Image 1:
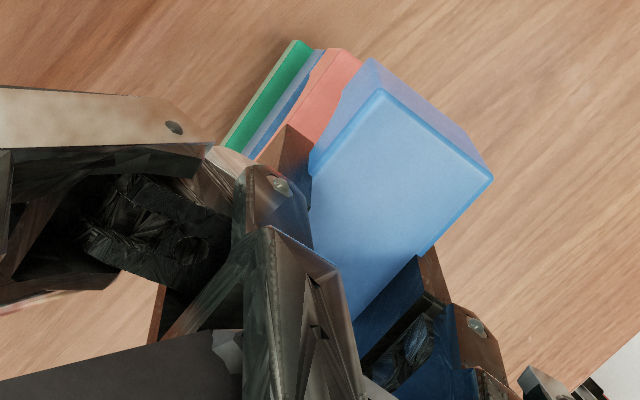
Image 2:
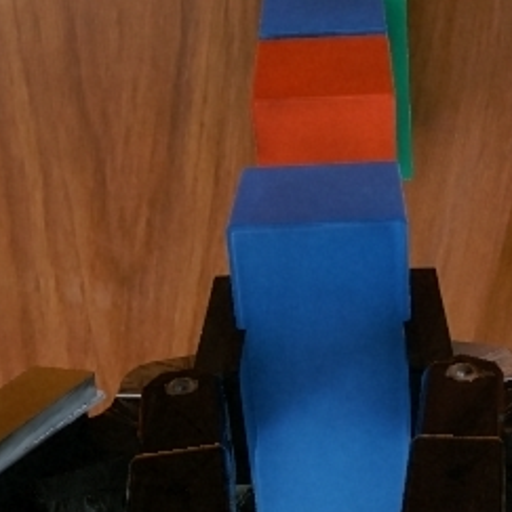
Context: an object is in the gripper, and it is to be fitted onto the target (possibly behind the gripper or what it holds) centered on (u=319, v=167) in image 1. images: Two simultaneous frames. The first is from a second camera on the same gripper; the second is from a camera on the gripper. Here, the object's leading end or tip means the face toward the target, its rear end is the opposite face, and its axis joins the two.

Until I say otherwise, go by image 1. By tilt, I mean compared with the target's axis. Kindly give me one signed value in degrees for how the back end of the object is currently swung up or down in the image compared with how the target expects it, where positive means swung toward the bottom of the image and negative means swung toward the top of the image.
+10°

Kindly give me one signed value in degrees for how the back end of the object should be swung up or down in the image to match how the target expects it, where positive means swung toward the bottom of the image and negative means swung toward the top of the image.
-10°

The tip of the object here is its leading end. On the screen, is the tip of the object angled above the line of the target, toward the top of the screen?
Yes

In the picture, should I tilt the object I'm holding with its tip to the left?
Yes
